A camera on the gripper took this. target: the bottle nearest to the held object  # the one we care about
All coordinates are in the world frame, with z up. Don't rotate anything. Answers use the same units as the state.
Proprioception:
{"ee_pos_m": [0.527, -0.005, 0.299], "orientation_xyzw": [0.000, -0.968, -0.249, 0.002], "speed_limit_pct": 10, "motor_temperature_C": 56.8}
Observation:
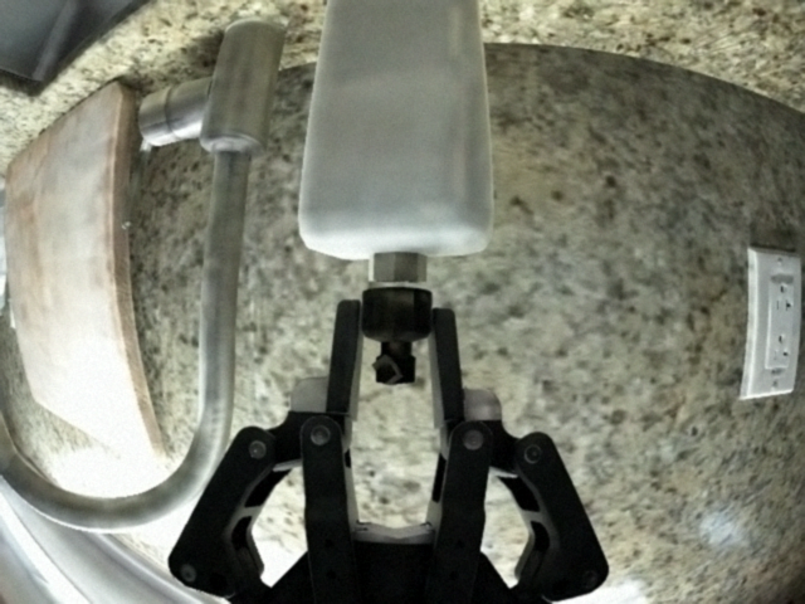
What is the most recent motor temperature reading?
56.8 C
